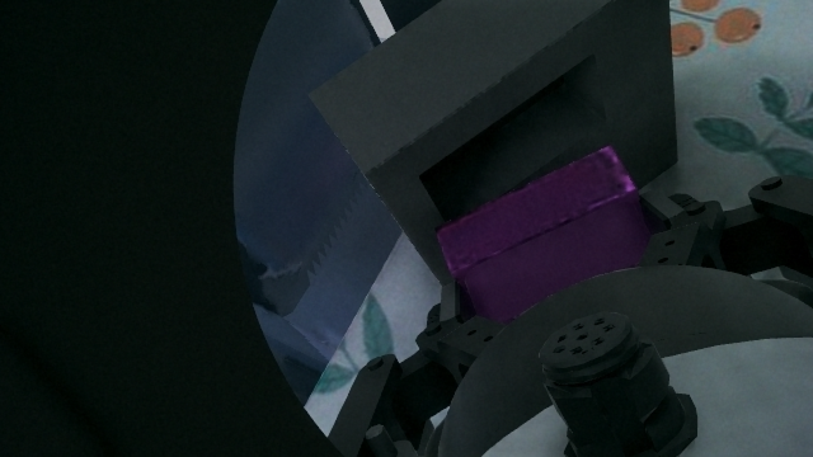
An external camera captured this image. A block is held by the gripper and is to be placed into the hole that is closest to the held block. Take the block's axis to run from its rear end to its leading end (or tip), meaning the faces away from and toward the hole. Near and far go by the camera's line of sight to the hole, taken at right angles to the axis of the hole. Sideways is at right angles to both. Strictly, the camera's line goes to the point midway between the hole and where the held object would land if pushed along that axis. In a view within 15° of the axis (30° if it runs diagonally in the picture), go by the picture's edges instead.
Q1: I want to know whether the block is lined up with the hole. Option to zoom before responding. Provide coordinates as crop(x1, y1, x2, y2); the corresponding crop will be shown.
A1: crop(300, 0, 740, 440)
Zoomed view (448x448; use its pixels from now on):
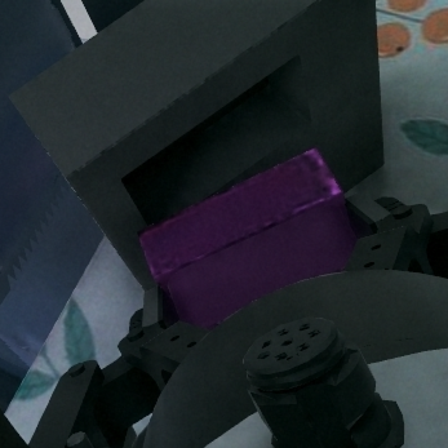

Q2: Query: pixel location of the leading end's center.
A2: (236,214)

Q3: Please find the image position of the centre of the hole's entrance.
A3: (221,149)

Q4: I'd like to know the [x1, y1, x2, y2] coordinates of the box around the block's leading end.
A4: [135, 146, 331, 272]

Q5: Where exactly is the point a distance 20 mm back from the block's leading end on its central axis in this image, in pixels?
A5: (258,261)

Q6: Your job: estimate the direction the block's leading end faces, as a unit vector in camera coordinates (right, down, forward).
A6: [-0.25, -0.78, 0.58]

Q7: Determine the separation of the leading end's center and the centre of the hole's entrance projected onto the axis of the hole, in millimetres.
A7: 11.1

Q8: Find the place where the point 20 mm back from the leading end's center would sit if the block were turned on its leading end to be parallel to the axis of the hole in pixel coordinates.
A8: (271,253)

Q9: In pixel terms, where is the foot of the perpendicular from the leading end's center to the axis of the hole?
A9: (241,170)

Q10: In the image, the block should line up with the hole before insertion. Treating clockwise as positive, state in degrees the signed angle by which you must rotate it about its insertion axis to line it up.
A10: +3°

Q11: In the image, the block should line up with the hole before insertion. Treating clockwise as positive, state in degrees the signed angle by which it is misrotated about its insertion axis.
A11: -3°

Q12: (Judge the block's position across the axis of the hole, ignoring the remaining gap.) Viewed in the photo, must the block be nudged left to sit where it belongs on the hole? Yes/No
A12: No

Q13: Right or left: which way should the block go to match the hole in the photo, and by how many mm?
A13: Right, 10.8 mm

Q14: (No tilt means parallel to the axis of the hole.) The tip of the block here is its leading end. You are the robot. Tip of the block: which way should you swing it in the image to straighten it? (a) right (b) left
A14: b

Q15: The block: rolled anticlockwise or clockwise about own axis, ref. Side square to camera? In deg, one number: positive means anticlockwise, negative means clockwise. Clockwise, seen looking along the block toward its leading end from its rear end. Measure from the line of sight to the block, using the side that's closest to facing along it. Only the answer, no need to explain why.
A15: 1

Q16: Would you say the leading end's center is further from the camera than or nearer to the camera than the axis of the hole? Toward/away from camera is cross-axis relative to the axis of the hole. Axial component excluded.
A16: further

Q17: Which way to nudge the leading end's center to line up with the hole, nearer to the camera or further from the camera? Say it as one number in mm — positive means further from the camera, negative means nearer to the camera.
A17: -18.2
